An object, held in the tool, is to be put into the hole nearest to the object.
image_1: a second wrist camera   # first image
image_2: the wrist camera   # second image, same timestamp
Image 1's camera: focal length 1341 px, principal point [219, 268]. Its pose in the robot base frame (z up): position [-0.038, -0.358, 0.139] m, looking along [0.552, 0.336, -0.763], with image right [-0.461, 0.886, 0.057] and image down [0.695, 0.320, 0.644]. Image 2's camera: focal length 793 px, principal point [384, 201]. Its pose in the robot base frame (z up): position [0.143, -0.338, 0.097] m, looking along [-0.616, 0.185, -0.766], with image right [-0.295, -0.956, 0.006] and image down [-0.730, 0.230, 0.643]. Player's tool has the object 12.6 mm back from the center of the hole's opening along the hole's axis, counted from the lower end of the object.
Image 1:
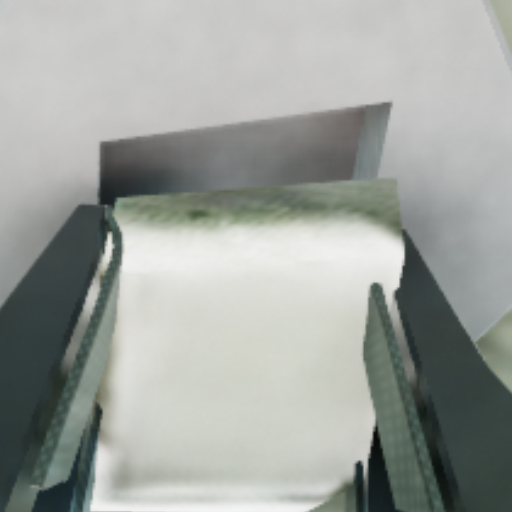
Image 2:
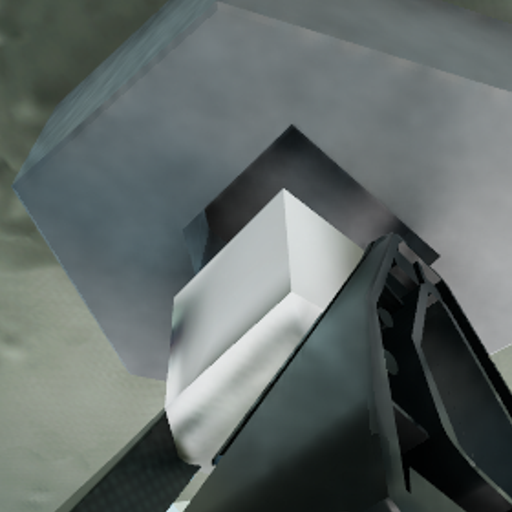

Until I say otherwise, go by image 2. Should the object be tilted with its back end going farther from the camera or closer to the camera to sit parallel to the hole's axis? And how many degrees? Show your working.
If it were straight, the object would be seen about 49° from end-on
It's seen about 47° from end-on
Its back end leans 49 - 47 = 2° closer to the camera, so its leading end points farther from the camera
Answer: farther, 2°
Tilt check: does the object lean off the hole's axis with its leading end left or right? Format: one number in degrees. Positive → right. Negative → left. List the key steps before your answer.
Leading end at [297, 316]
10 mm back along its center line: [302, 366]
If it were straight, that would be at [292, 367]
The difference has a component of 9.2 px right
At about 6.78 px/mm, that's 9.2 / 6.78 = 1.4 mm
Its back end leans asin(1.4 / 10) = 8° that way, so its leading end points left
Answer: -8
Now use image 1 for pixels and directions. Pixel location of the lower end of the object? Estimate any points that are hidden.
[242, 298]
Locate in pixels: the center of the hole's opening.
[234, 233]
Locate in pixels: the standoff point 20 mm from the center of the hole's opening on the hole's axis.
[244, 336]
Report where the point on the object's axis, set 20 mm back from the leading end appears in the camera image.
[235, 402]
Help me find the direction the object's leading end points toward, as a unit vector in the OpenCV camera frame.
[0.06, -0.58, 0.81]
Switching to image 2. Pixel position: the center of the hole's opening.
[305, 260]
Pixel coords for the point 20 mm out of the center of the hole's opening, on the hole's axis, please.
[296, 353]
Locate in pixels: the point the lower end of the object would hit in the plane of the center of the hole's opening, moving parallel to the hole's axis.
[303, 260]
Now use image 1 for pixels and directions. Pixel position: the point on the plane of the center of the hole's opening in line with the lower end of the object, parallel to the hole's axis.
[235, 235]
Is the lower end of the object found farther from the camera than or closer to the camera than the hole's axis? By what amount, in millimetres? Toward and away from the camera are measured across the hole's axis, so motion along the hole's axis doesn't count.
farther, 0.3 mm
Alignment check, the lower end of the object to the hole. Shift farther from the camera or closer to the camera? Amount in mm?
closer, 0.3 mm
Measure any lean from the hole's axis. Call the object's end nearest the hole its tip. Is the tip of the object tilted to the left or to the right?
The tip is tilted to the right.
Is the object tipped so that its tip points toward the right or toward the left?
Its tip points toward the right.
